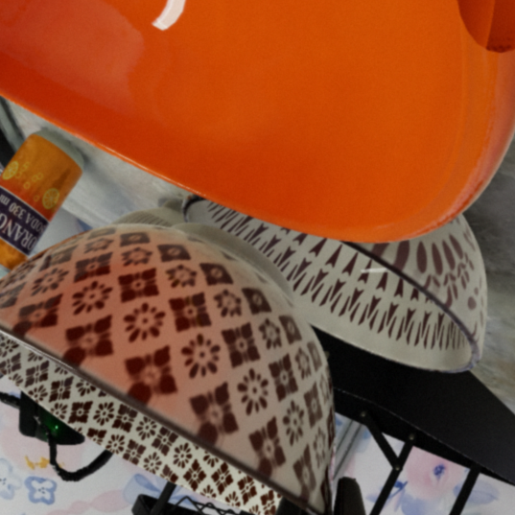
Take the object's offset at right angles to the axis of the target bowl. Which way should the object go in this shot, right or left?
It should go right.

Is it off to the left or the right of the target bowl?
left

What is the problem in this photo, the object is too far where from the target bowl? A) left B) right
A

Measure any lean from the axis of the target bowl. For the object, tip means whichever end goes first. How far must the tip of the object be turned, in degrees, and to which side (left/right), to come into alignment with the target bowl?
2 degrees, right

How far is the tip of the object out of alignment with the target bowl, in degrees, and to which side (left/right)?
2 degrees, left

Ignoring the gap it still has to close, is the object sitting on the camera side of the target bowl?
Yes

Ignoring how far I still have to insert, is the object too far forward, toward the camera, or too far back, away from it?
It's too far forward.

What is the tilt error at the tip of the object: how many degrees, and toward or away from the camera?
19° away from the camera
